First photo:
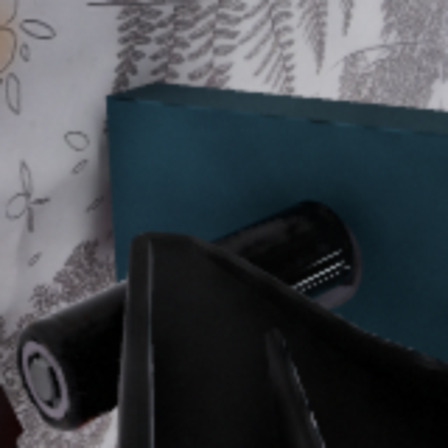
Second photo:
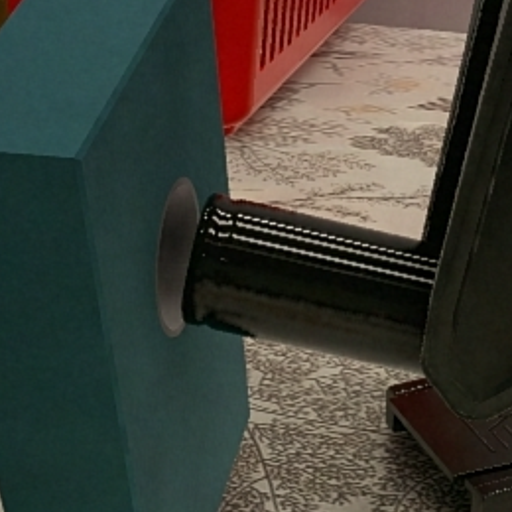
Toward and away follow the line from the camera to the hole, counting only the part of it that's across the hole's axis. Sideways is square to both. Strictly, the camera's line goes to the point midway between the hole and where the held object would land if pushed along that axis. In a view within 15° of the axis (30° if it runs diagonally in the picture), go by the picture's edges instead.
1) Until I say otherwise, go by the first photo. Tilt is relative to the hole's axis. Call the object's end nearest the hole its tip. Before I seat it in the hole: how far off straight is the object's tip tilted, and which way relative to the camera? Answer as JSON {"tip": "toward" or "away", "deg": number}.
{"tip": "toward", "deg": 13}
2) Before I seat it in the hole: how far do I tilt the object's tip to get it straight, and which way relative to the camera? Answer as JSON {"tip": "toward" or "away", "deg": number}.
{"tip": "away", "deg": 13}
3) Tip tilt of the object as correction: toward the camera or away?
As correction, the tip should be tilted 13° away from the camera.
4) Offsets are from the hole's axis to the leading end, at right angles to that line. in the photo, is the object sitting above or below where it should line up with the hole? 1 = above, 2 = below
1
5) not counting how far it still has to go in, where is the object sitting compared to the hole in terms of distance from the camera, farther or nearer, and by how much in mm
nearer, 6.7 mm
